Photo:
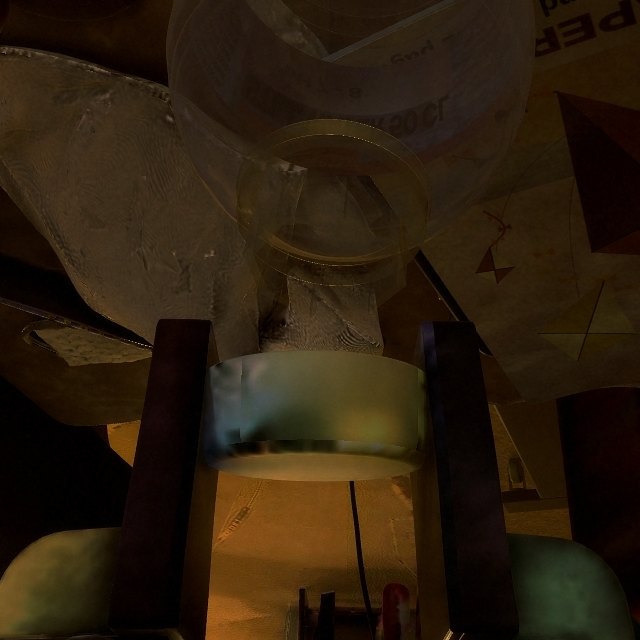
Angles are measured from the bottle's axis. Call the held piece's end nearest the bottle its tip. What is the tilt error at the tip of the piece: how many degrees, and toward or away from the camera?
16° toward the camera
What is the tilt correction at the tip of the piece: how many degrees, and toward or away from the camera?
16° away from the camera
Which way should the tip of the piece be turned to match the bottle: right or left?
Right
